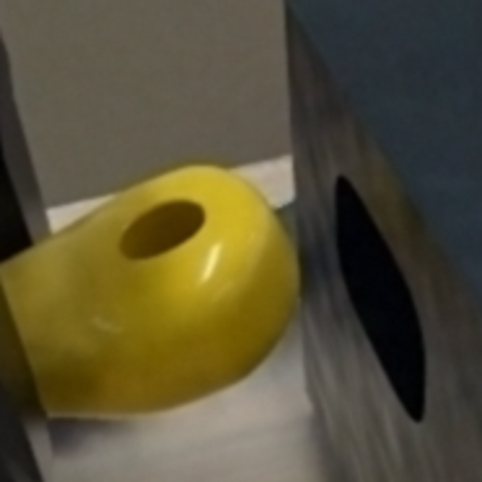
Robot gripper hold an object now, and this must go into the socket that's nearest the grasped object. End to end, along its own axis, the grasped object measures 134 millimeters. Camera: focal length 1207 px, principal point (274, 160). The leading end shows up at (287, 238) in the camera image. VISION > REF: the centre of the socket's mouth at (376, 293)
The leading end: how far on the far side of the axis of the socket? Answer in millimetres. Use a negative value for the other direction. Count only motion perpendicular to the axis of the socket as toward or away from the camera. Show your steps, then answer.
Leading end at (287, 238), socket at (376, 293)
Gap along the axis ≈ 7.4 mm
Pushed straight in, it lands at (353, 224)
Its miss has a component of 7.1 px away from the camera
Scale that way ≈ 2.26 px/mm
Offset = 7.1 / 2.26 = 3.1 mm
So: +3.1
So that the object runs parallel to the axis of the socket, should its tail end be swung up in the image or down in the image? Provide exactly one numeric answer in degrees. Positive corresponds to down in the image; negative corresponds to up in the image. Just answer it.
-9
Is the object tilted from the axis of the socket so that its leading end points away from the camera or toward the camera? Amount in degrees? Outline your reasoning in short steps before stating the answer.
If it were straight, the object would be seen about 79° from end-on
It's seen about 98° from end-on
Its tail end leans 98 - 79 = 19° away from the camera, so its leading end points toward the camera
So: Toward, 19°
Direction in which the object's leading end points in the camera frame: [0.92, -0.37, -0.13]
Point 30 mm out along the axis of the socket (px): (93, 355)
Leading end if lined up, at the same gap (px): (308, 308)
